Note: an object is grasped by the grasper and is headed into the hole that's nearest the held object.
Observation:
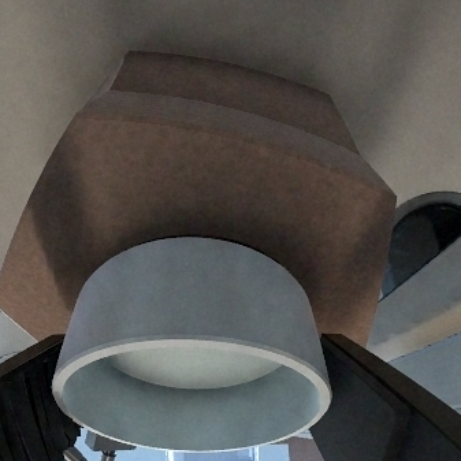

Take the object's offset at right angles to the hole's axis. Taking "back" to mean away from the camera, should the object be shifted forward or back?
back
